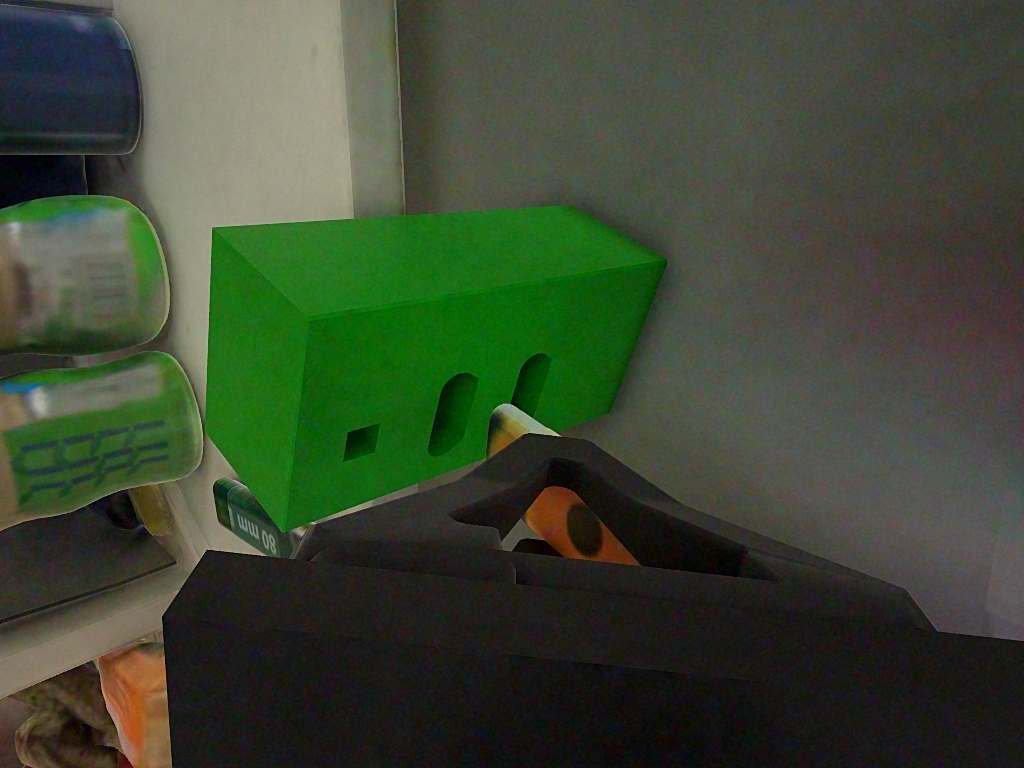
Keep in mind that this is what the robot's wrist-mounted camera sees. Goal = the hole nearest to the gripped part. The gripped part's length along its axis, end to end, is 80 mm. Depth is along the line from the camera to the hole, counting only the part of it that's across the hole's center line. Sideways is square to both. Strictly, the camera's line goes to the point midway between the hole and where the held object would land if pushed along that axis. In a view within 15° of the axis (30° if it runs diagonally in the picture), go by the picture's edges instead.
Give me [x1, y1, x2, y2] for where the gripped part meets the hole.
[360, 260, 710, 610]
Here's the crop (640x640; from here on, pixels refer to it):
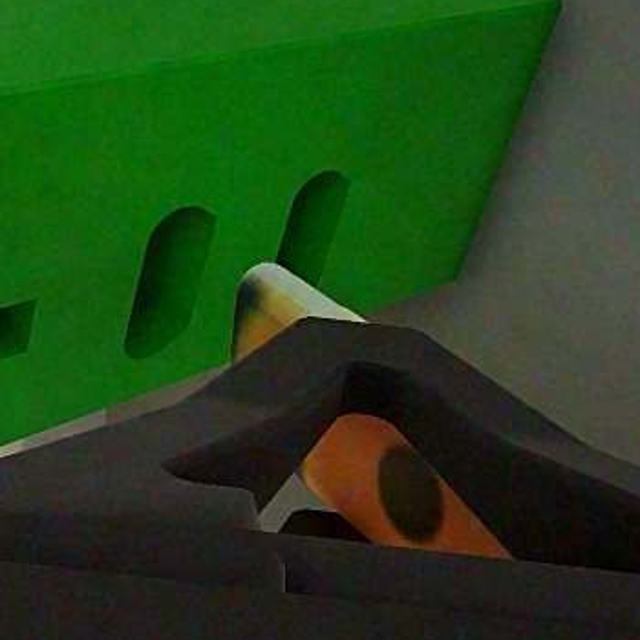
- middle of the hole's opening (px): (170, 283)
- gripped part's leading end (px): (257, 339)
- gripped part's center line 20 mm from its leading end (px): (351, 411)
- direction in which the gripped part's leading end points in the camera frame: [-0.56, -0.36, 0.75]
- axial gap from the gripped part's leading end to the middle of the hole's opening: 15.2 mm
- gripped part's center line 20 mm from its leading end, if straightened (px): (366, 434)
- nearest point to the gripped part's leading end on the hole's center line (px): (243, 349)
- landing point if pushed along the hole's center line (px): (183, 273)
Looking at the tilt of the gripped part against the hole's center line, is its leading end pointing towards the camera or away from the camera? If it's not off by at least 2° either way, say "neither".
away
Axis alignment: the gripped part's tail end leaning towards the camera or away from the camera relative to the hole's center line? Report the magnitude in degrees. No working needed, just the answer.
16° towards
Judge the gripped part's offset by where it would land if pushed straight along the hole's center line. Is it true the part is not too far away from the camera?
No
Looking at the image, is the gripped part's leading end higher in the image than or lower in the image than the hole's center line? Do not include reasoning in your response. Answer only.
higher
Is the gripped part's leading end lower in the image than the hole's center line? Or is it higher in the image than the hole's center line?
higher
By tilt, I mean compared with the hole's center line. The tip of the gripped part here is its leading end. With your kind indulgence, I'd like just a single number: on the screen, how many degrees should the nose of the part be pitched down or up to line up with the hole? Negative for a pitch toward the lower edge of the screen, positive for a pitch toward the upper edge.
+3°
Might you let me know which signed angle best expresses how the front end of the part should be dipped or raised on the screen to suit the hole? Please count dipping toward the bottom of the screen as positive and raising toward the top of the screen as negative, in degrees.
-3°
